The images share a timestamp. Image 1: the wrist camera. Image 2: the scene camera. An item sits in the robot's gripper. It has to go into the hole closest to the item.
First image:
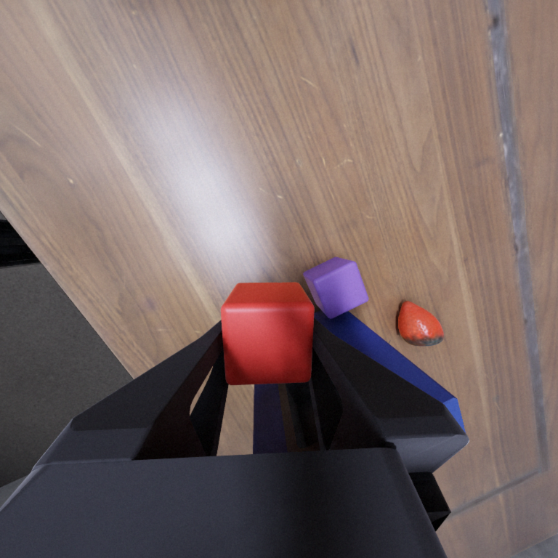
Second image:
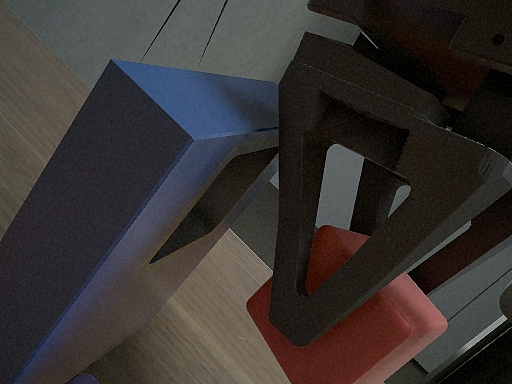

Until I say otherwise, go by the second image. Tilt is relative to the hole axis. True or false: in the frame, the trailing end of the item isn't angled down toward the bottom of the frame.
False
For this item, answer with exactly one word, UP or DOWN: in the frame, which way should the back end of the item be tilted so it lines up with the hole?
UP
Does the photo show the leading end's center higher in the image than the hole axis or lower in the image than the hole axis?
higher
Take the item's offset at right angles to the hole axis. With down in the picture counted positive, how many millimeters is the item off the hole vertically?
-5.3 mm
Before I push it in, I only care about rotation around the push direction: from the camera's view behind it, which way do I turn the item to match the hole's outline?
Counterclockwise
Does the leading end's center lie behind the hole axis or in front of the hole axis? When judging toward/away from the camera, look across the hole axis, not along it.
behind
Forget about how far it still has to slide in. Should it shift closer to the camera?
Yes
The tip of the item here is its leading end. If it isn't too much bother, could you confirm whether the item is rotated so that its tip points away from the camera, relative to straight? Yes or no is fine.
Yes
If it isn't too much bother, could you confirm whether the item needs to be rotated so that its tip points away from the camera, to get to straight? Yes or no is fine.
No
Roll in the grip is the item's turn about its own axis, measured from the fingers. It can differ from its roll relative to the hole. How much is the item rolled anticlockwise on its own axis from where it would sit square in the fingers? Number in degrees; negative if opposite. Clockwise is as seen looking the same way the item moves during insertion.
0.4
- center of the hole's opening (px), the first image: (323, 393)
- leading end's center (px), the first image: (268, 358)
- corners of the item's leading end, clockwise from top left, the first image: (239, 340), (297, 339), (310, 384), (226, 387)
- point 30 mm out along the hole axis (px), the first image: (305, 356)
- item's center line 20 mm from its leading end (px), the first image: (268, 327)
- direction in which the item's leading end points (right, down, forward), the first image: [0.00, 0.97, 0.23]
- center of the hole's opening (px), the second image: (220, 200)
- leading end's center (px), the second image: (311, 267)
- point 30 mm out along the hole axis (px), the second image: (286, 264)
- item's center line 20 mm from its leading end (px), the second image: (344, 312)
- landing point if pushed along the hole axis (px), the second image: (239, 197)
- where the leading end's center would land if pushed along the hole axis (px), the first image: (293, 403)
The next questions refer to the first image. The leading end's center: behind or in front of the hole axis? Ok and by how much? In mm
behind, 6.1 mm
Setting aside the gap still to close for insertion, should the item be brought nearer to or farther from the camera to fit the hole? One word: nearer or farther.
nearer
